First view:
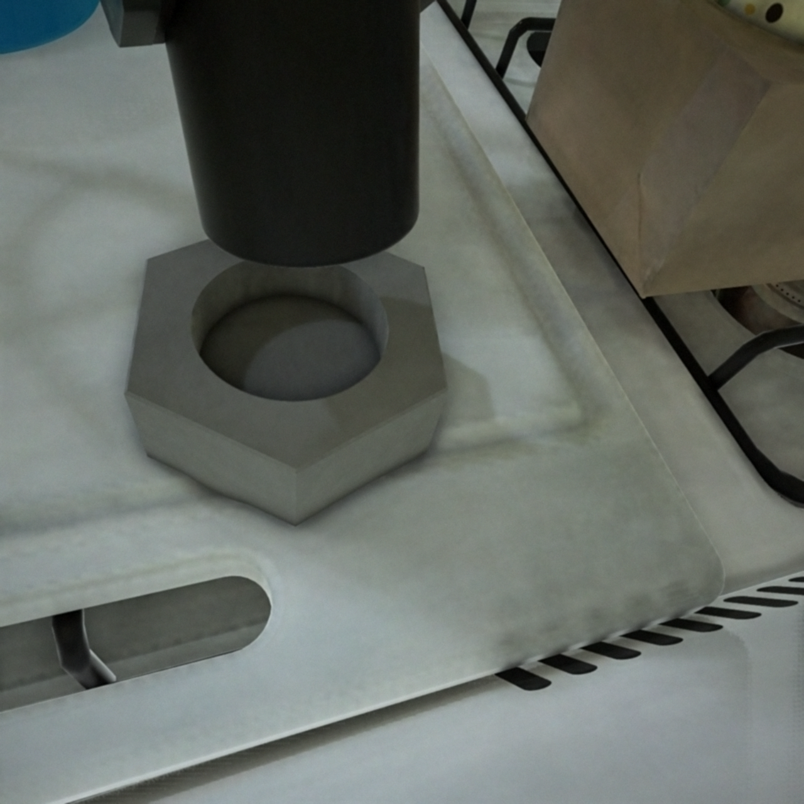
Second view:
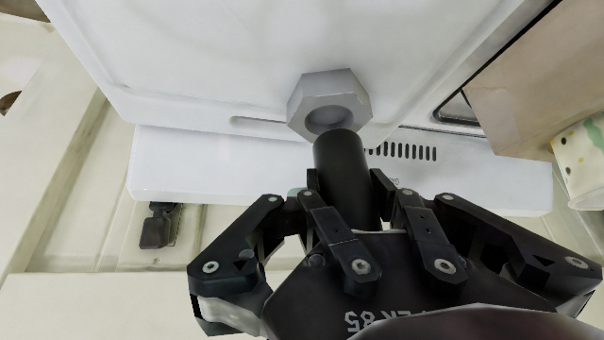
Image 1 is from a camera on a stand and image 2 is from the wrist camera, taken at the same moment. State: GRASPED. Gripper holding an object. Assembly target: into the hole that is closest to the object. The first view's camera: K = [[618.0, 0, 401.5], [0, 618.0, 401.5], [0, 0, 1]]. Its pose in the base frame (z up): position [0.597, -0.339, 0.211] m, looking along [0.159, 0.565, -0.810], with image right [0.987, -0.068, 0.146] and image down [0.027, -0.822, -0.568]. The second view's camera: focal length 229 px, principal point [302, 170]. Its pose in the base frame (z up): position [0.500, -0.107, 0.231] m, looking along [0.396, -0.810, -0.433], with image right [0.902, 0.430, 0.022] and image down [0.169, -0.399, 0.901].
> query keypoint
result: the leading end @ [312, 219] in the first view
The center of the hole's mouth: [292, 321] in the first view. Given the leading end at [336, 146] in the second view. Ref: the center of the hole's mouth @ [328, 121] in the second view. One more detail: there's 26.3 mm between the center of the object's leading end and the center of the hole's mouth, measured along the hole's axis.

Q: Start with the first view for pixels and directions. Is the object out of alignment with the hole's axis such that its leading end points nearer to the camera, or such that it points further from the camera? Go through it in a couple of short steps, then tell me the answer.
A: If it were straight, the object would be seen about 51° from end-on
It's seen about 65° from end-on
Its tail end leans 65 - 51 = 14° further from the camera, so its leading end points nearer to the camera
=> Nearer
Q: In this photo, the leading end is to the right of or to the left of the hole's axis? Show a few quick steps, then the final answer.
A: Leading end at [312, 219], hole at [292, 321]
Gap along the axis ≈ 26.3 mm
Pushed straight in, it lands at [309, 312]
Its miss has a component of 16.6 px to the right
Scale that way ≈ 4.48 px/mm
Offset = 16.6 / 4.48 = 3.7 mm
=> Right
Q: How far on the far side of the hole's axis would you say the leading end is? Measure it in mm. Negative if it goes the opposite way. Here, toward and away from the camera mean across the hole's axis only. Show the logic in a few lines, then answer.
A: The first view: leading end at [312, 219], hole at [292, 321]
The second view: leading end at [336, 146], hole at [328, 121]
Let g be the gap along the axis, d the offset away from the first view's camera, and s the offset to the right in the first view
s ≈ 3.7 mm
In the first view it looks 19.6 mm out along the axis: 0.67 g + 0.74 d - 0.01 s = 19.6
In the second view it looks 20.9 mm out along the axis: 0.8 g - 0.5 d + 0.34 s = 20.9
Solving: g = 26.3 mm, d = 2.8 mm
=> 2.8
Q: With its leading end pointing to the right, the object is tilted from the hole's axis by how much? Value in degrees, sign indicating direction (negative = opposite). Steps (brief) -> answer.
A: Leading end at [312, 219]
30 mm back along its center line: [294, 43]
If it were straight, that would be at [318, 62]
The difference has a component of 24.1 px to the left
At about 6.45 px/mm, that's 24.1 / 6.45 = 3.7 mm
Its tail end leans asin(3.7 / 30) = 7° that way, so its leading end points to the right
=> 7
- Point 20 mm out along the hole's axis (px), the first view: [292, 253]
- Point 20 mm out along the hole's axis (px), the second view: [330, 141]
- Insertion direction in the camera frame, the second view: [-0.02, -0.90, 0.43]
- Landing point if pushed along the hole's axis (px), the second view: [334, 121]
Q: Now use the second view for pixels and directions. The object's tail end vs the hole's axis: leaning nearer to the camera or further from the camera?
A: Nearer
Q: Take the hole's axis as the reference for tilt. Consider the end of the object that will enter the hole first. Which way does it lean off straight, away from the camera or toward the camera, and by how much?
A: Away from the camera, 16°
